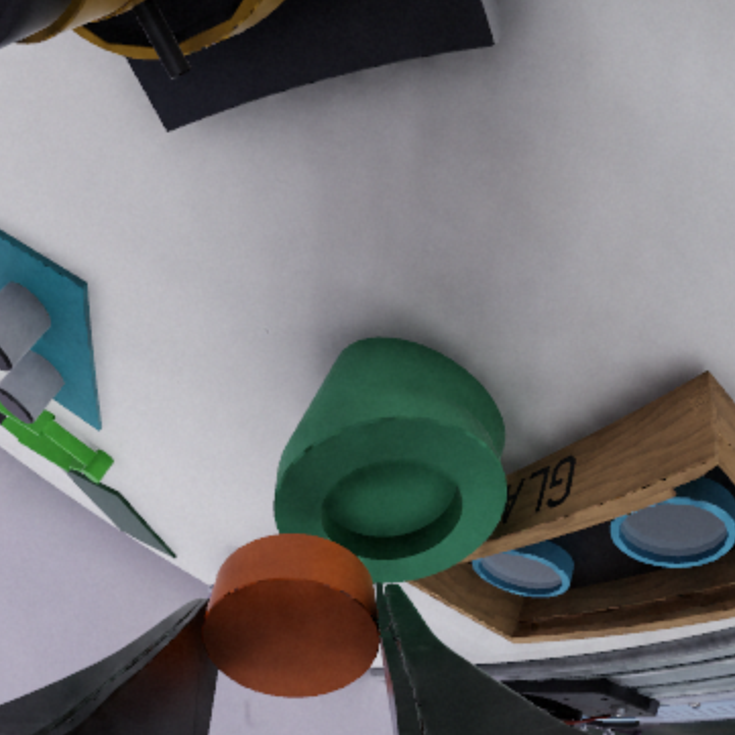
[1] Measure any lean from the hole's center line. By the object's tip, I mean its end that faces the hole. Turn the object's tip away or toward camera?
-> toward

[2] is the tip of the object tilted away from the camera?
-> yes

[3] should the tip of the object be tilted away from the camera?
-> no

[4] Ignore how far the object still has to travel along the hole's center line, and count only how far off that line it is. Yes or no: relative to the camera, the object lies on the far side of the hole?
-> No

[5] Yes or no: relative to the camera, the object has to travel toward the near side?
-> No

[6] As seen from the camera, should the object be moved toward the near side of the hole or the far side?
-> far

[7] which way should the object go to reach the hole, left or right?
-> right

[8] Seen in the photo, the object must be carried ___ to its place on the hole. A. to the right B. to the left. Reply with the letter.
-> A
